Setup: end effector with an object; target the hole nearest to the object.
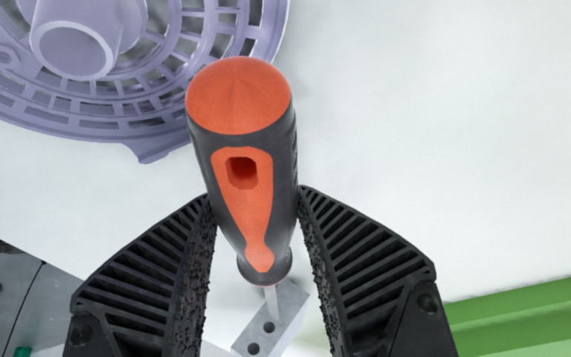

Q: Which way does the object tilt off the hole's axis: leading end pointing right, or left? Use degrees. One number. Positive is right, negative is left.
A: 5
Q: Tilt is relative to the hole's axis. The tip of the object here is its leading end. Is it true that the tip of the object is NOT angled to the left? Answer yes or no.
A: yes
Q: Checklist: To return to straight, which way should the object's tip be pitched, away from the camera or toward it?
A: The tip should be pitched 8° toward the camera.
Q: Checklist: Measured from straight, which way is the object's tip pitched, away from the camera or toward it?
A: The tip is pitched 8° away from the camera.
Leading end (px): (274, 321)
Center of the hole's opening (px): (269, 327)
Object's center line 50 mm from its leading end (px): (270, 295)
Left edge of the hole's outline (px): (263, 326)
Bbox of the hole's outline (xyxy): [263, 321, 275, 333]
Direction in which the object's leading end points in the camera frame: [0.02, 0.57, 0.82]
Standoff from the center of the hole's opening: 8.0 mm
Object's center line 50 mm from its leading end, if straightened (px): (280, 283)
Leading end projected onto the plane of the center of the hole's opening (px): (274, 326)
